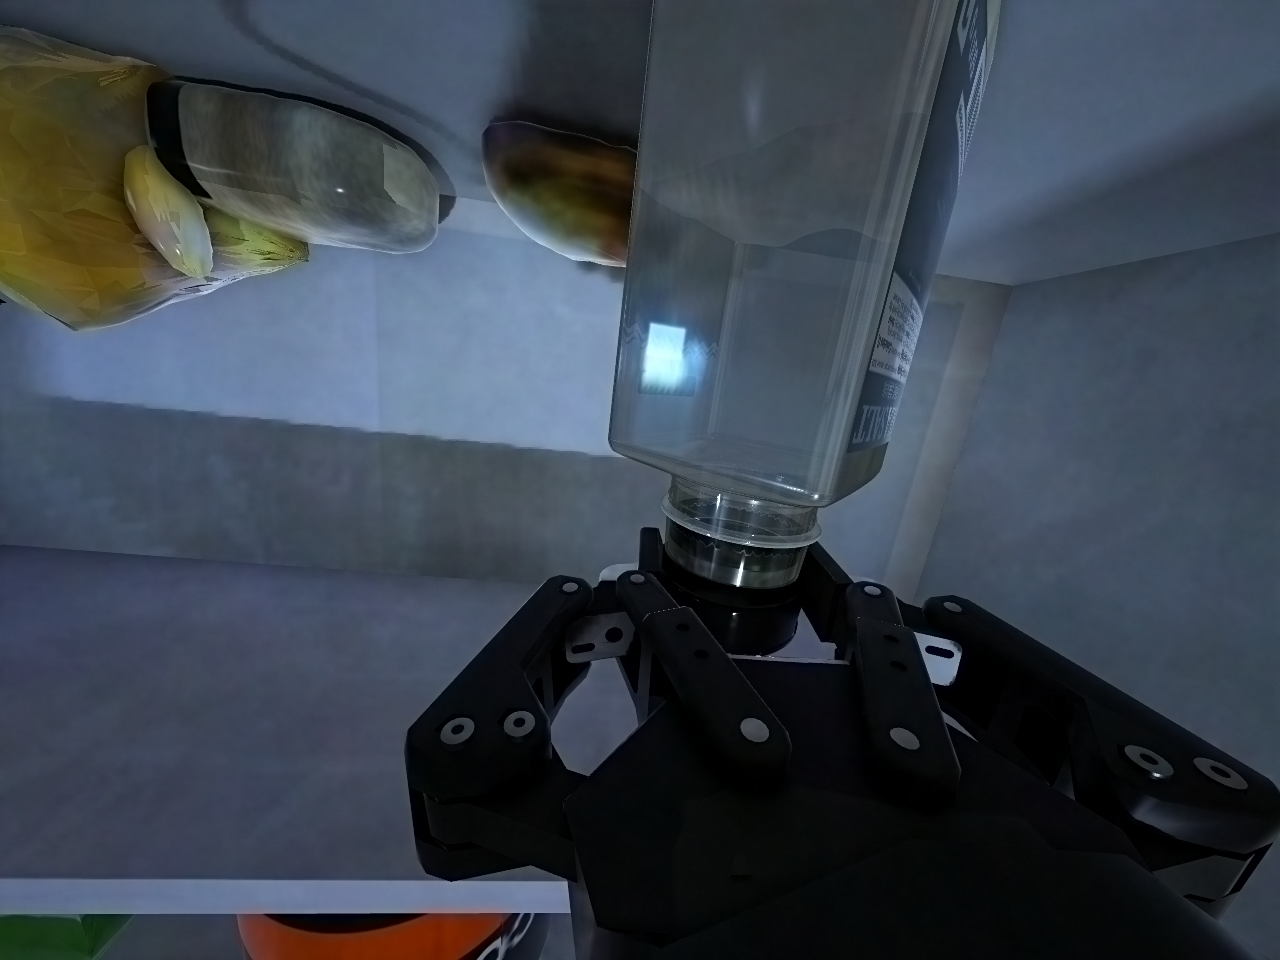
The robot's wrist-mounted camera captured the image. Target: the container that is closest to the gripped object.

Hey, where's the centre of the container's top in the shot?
(730, 555)
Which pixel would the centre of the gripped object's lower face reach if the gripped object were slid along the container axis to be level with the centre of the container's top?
(730, 555)
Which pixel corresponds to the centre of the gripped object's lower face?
(728, 564)
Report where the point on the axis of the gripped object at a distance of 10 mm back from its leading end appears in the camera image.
(725, 587)
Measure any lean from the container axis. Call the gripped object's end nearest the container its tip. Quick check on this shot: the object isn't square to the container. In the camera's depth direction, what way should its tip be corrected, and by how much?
Away from the camera, 4°
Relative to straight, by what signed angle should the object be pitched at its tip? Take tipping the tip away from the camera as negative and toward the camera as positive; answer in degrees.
-4°
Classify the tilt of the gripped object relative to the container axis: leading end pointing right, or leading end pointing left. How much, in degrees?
1° left
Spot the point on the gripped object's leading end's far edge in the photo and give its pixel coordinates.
(734, 534)
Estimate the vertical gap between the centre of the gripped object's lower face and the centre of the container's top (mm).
4
